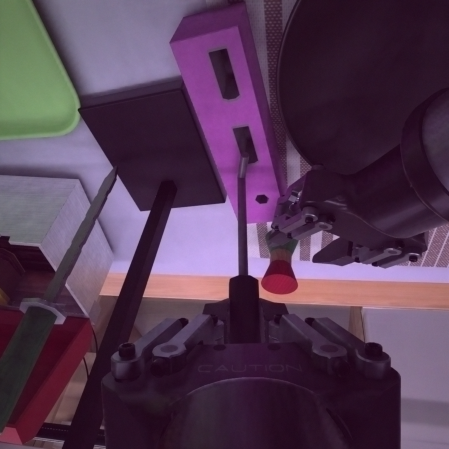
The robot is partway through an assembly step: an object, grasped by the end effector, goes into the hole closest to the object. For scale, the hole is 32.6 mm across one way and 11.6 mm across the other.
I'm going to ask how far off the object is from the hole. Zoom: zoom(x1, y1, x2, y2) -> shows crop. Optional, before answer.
zoom(100, 90, 310, 300)
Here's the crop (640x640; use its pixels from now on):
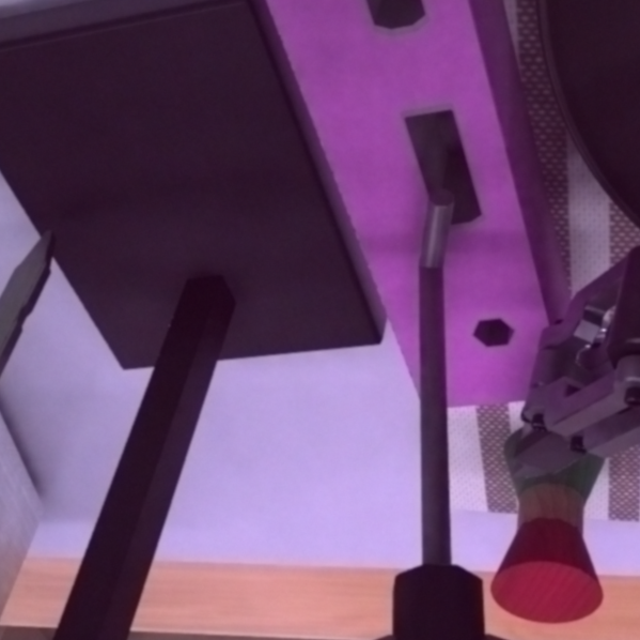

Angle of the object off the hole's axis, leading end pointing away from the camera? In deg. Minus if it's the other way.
-6

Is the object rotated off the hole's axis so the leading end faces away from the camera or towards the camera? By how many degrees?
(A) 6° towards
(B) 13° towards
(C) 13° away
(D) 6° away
A

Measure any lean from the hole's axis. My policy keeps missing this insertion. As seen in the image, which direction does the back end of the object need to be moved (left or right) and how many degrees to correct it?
Left, 8 degrees

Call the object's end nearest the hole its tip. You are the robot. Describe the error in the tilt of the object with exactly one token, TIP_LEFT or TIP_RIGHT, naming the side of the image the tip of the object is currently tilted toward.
TIP_LEFT

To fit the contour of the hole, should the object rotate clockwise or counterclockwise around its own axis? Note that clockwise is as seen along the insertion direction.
Counterclockwise

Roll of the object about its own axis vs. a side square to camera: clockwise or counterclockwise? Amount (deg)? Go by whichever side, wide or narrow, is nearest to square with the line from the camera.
Clockwise, 7°

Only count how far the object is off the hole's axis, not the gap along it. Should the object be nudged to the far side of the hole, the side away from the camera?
No

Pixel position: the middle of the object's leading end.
(435, 228)

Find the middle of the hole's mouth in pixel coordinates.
(444, 170)

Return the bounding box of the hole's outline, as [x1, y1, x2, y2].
[403, 109, 481, 224]

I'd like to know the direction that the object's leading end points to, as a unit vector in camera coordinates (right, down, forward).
[0.01, -0.82, 0.57]

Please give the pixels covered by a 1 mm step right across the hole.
4.2

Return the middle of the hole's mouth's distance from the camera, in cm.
28.1 cm

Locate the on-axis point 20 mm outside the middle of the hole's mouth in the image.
(435, 224)

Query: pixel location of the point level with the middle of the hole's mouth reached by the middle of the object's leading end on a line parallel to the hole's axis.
(437, 212)

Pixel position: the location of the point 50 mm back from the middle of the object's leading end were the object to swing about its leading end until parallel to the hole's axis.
(409, 377)
